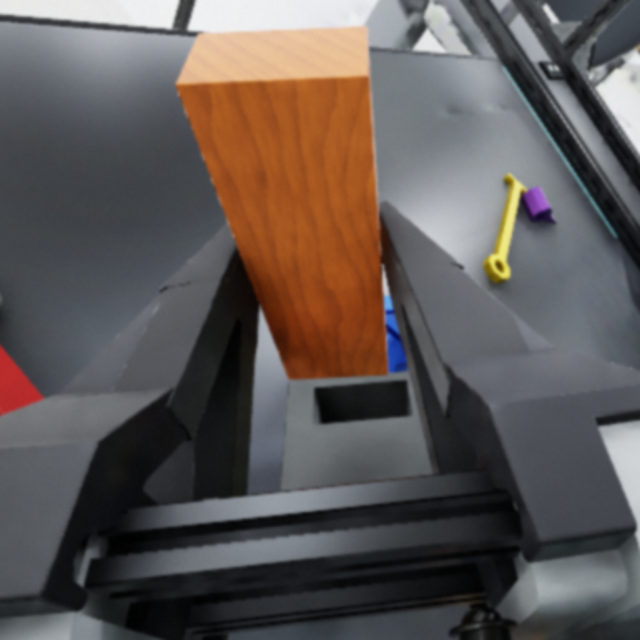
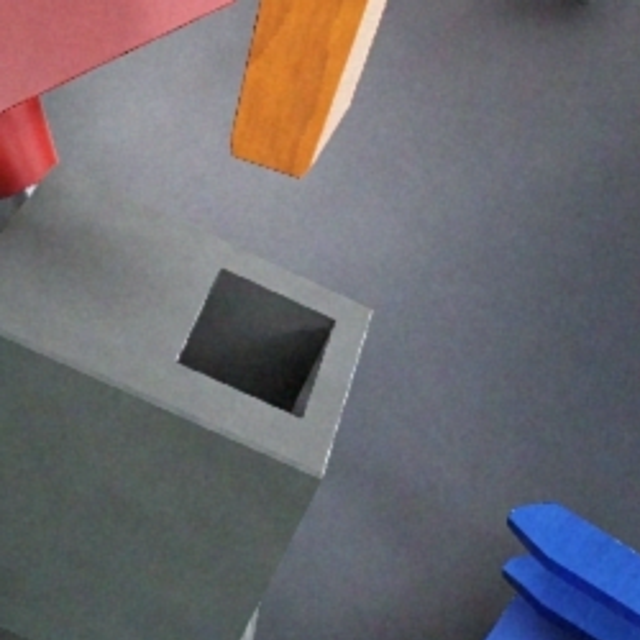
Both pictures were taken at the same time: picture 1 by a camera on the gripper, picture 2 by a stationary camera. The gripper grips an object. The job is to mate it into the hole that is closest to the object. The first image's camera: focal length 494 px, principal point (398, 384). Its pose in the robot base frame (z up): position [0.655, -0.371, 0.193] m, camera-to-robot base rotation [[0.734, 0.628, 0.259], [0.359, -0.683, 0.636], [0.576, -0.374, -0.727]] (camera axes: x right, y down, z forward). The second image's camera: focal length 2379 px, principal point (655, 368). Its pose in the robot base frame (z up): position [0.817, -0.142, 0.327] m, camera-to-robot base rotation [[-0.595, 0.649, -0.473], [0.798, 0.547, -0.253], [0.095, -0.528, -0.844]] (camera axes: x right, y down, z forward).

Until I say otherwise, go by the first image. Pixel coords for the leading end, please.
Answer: (339, 366)

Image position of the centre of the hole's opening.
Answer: (361, 401)

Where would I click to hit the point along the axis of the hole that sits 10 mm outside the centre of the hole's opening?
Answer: (359, 382)

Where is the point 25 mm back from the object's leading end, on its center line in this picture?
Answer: (328, 309)

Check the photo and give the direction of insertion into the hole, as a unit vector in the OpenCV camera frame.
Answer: [0.03, 0.69, 0.72]

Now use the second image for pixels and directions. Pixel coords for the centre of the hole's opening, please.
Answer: (259, 339)

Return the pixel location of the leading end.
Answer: (288, 135)

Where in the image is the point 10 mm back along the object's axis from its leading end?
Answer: (308, 65)

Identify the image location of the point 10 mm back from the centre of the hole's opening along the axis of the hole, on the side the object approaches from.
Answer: (289, 277)

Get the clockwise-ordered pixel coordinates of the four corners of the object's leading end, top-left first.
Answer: (273, 93), (344, 117), (304, 181), (227, 155)

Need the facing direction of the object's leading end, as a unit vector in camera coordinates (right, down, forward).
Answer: [-0.32, 0.88, 0.36]

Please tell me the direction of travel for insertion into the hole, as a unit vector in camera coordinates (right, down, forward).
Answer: [-0.45, 0.82, 0.35]

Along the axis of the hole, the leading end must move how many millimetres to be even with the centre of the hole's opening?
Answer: 26.1 mm

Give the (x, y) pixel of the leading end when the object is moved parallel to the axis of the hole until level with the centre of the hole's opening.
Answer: (211, 300)

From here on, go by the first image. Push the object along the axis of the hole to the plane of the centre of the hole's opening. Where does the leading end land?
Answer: (347, 420)

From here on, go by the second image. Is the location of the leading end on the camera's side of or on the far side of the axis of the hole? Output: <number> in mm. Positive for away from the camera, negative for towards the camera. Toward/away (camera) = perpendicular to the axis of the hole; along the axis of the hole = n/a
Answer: 5.1

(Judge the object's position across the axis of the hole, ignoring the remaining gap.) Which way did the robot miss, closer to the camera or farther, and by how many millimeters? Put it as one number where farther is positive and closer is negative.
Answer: +5.1 mm

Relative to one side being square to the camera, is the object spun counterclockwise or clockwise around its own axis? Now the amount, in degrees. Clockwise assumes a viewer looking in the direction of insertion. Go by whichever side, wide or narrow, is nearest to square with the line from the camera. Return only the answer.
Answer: 6 deg clockwise

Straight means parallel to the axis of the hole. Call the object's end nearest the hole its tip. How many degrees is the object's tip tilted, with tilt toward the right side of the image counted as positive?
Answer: 9°

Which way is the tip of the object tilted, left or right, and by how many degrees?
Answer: Right, 9 degrees

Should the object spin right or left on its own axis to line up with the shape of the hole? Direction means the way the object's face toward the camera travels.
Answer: Right

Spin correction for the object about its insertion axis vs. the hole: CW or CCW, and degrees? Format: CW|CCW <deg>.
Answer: CCW 3
